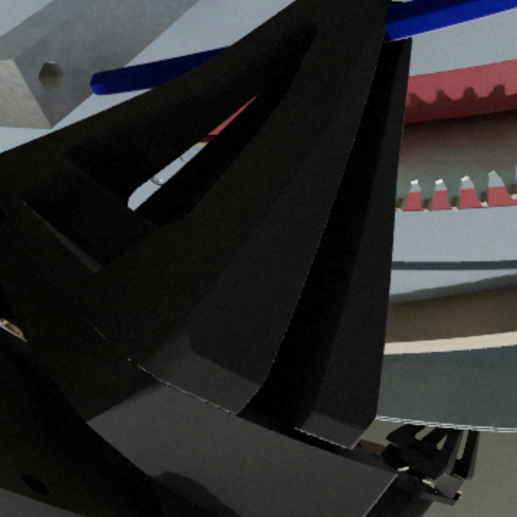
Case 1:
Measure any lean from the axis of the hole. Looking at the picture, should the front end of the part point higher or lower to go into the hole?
higher
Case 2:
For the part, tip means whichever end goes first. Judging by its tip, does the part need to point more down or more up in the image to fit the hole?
up
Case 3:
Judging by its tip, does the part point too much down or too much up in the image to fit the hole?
down
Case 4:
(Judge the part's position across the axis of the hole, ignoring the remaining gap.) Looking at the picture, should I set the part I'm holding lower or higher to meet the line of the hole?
higher
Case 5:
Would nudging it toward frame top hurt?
No
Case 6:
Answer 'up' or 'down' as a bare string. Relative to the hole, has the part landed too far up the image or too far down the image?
down
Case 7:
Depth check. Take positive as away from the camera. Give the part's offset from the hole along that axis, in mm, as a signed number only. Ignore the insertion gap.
+9
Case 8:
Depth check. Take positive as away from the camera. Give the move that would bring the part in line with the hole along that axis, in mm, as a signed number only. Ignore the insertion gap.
-9
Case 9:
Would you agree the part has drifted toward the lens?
No
